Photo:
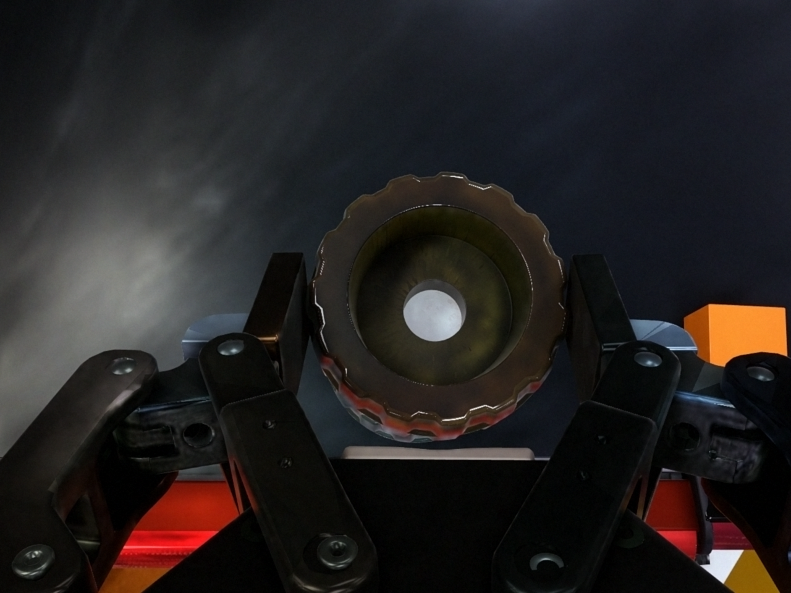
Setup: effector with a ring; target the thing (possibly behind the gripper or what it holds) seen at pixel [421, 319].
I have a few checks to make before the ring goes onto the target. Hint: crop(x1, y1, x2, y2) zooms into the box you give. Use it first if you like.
crop(300, 150, 630, 480)
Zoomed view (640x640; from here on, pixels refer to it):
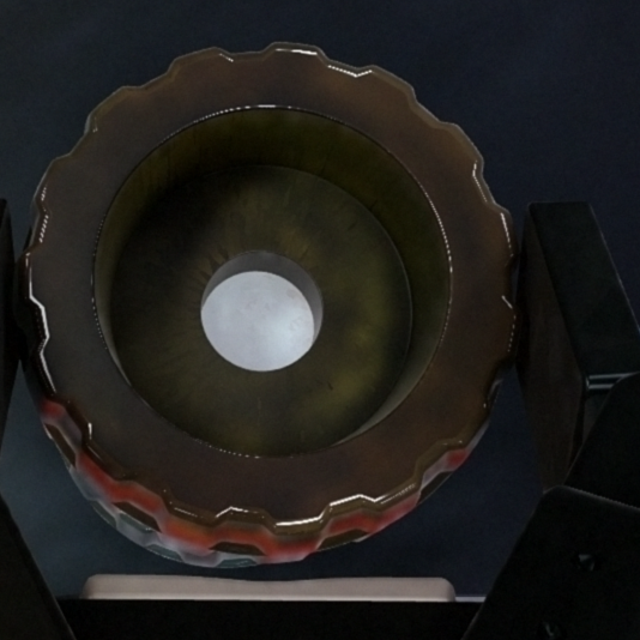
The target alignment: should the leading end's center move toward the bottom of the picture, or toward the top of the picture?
up
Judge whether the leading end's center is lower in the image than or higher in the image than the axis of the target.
lower
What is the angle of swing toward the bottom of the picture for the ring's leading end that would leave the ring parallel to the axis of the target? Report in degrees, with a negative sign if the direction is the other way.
-2
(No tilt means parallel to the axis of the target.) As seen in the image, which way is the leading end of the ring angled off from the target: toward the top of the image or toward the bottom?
bottom
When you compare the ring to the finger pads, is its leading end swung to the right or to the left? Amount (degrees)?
3° left
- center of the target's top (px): (235, 329)
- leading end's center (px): (256, 328)
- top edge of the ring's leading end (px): (253, 107)
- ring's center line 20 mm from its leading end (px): (265, 298)
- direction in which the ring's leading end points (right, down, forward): [-0.01, 0.21, 0.98]
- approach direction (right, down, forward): [-0.02, 0.18, 0.98]
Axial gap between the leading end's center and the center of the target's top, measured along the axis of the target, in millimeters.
Hard to tell when looking along the axis: about 0 to 13 mm. A side view would settle it.
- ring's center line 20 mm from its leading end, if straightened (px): (267, 303)
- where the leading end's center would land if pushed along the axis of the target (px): (253, 335)
